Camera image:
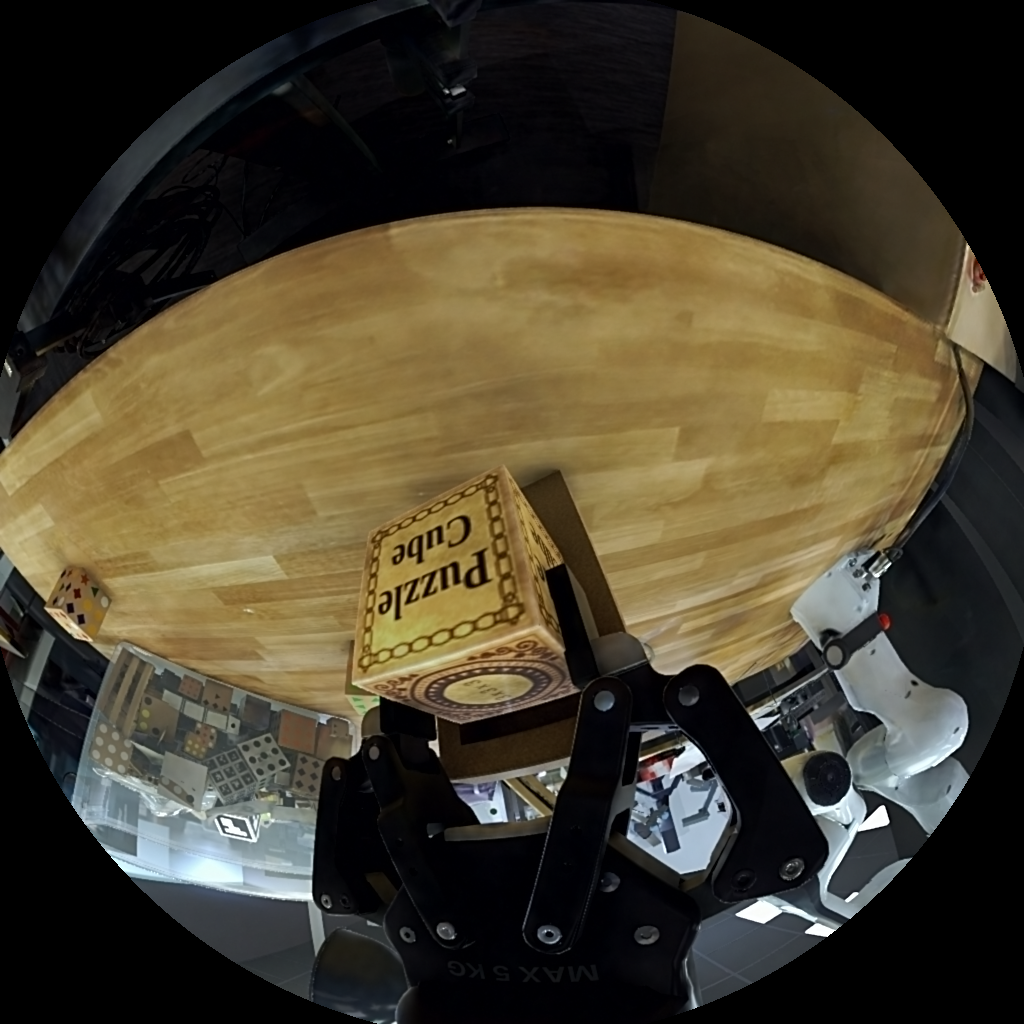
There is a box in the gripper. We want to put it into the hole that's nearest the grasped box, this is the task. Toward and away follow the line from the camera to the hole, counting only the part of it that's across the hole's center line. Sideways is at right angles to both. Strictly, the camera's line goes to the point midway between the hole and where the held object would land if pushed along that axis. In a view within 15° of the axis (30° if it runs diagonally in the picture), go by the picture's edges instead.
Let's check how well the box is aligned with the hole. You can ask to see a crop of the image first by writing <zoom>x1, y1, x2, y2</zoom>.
<zoom>350, 440, 720, 810</zoom>
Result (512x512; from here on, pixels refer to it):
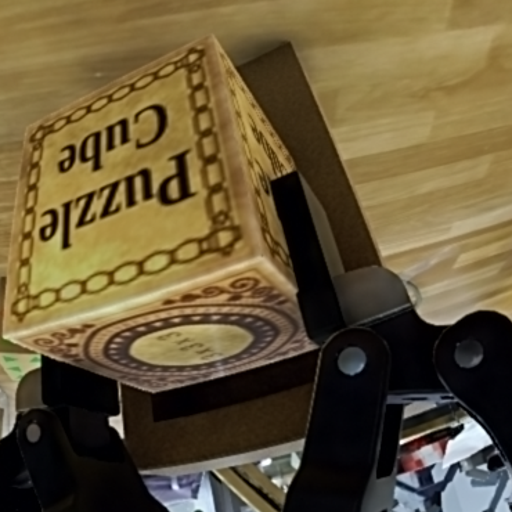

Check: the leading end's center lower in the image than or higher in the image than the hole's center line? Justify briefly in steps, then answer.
Leading end at [226, 274], hole at [226, 306]
Gap along the axis ≈ 10.7 mm
Pushed straight in, it lands at [241, 286]
Its miss has a component of 25.0 px up in the image
Scale that way ≈ 3.2 px/mm
Offset = 25.0 / 3.2 = 7.8 mm
Answer: higher

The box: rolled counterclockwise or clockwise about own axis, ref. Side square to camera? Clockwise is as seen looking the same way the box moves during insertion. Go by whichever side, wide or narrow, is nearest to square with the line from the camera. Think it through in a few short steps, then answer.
Across its leading end, its midline runs from [144, 301] to [318, 240]
Square to the camera, that would run from [164, 347] to [287, 200]
So it's rolled about 36° clockwise
Answer: clockwise

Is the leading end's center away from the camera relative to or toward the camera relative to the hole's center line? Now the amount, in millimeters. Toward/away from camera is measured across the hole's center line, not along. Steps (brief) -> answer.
Leading end at [226, 274], hole at [226, 306]
Gap along the axis ≈ 10.7 mm
Pushed straight in, it lands at [241, 286]
Its miss has a component of 0.4 px toward the camera
Scale that way ≈ 2.72 px/mm
Offset = 0.4 / 2.72 = 0.1 mm
Answer: 0.1 mm toward
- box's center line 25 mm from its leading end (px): [185, 240]
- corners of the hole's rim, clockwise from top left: [138, 252], [292, 190], [346, 370], [153, 422]
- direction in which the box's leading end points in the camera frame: [0.43, 0.61, 0.67]
